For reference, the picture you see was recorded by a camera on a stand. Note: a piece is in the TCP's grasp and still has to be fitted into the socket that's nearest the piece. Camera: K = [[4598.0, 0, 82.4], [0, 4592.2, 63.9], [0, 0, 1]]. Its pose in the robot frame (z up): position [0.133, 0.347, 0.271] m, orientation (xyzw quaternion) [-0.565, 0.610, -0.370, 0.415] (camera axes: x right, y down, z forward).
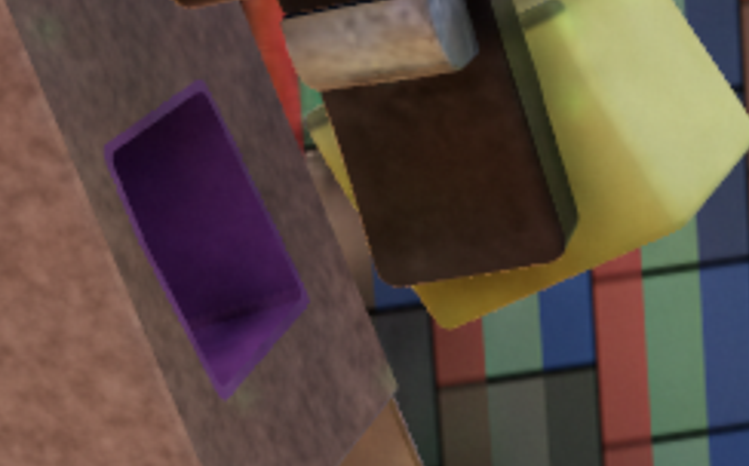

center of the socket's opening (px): [209, 228]
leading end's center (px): [407, 185]
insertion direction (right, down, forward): [-0.86, 0.28, 0.44]
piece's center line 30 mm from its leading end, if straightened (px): [647, 113]
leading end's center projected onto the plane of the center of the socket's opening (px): [214, 243]
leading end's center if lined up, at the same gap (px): [402, 170]

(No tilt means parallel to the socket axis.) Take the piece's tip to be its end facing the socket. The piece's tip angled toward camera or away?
away

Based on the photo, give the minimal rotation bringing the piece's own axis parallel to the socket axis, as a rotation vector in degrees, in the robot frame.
[8, -2, 1]

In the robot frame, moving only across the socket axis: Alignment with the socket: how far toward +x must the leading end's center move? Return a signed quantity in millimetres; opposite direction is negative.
0.6

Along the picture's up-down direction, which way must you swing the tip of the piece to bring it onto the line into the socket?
Upward

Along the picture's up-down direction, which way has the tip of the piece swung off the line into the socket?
Downward

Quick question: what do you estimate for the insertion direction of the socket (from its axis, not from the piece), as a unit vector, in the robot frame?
[0.31, 0.88, -0.35]
